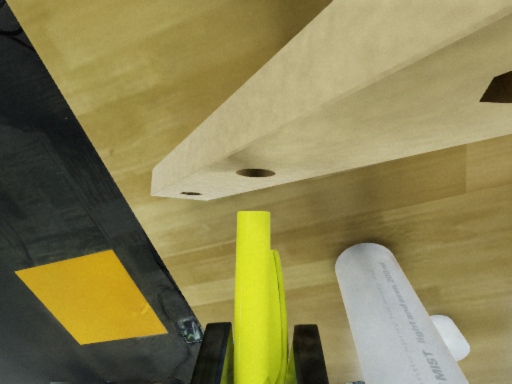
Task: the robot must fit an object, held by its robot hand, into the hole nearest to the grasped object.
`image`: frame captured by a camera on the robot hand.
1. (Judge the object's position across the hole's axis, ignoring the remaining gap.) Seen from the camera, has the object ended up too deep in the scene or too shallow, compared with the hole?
Too shallow
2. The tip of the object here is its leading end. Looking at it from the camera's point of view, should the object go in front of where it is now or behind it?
behind
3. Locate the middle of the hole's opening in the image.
(255, 173)
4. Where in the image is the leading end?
(253, 211)
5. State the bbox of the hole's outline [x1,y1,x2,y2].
[235, 168, 275, 177]
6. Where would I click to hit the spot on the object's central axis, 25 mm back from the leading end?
(253, 291)
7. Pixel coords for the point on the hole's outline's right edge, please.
(275, 173)
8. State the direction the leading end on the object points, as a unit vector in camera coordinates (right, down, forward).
[0.00, -0.99, 0.13]
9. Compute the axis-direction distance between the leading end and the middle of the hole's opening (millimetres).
13.8
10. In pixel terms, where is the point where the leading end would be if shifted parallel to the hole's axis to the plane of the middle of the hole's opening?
(255, 170)
